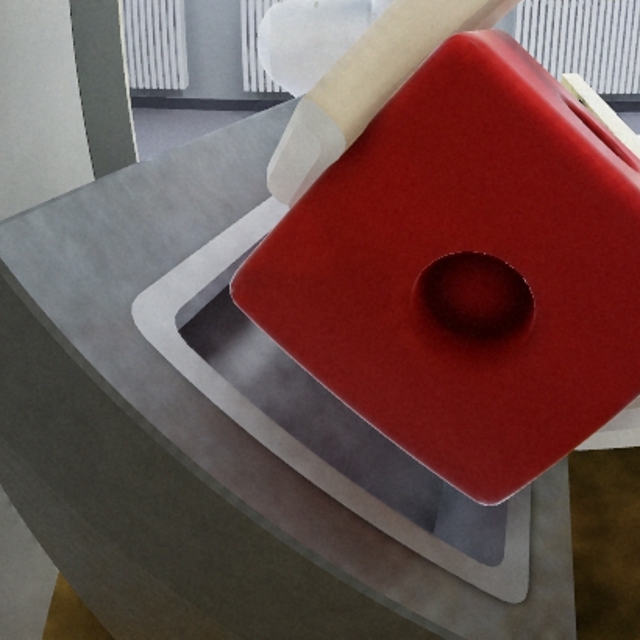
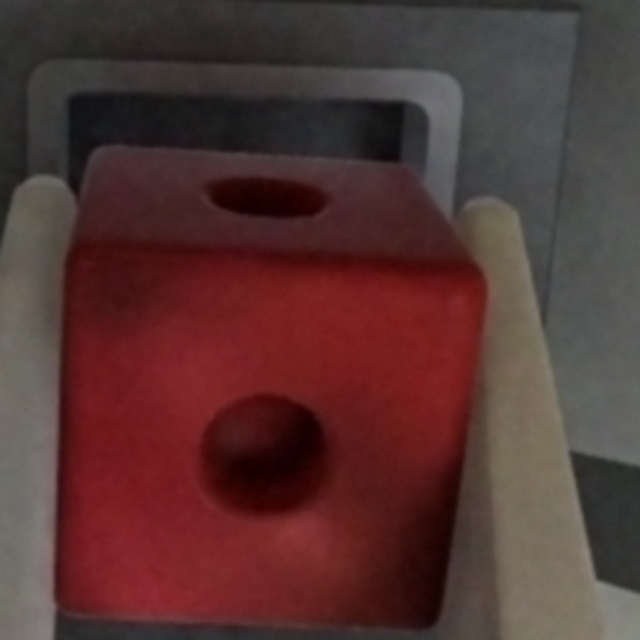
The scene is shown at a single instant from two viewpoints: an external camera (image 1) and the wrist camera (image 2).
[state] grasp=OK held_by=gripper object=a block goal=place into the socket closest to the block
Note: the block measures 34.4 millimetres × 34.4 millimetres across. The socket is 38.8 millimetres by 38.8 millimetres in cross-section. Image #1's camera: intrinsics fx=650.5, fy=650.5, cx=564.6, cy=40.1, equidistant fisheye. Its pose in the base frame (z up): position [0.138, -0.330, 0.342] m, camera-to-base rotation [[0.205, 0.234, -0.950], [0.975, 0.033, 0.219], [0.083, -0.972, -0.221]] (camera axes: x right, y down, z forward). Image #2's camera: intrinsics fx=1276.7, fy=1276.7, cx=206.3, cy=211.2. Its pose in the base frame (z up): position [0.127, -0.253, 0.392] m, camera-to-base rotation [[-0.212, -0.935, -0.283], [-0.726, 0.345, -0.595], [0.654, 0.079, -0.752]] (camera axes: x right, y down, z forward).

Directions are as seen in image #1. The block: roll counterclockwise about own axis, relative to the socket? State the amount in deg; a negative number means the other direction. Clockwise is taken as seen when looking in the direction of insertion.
-2

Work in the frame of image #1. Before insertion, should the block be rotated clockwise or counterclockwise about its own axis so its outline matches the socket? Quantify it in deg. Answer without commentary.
2° counterclockwise

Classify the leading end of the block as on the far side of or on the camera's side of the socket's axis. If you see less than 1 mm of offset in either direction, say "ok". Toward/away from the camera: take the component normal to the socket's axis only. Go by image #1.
Far side

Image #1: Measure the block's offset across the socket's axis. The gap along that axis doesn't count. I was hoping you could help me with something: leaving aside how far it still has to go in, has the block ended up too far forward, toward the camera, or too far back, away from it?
back

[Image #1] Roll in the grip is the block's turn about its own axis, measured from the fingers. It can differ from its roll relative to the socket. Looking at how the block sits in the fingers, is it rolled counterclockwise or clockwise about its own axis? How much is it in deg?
1° clockwise

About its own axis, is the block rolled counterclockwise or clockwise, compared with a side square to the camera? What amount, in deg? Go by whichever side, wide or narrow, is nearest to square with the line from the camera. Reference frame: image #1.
10° counterclockwise
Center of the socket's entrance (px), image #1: (383, 361)
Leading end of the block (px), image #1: (391, 340)
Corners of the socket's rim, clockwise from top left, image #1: (164, 321), (310, 195), (517, 373), (502, 575)
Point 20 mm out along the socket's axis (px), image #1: (501, 249)
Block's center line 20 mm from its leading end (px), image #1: (507, 229)
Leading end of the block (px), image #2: (241, 303)
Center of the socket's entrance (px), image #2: (238, 272)
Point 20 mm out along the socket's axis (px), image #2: (250, 342)
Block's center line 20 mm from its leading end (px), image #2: (253, 382)
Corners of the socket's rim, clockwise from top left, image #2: (59, 89), (432, 101), (401, 439), (56, 432)
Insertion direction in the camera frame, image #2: [-0.03, -0.28, 0.96]
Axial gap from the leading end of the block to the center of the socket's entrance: 1.0 mm
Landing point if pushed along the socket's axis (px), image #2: (241, 299)
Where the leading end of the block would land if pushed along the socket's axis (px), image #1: (385, 345)
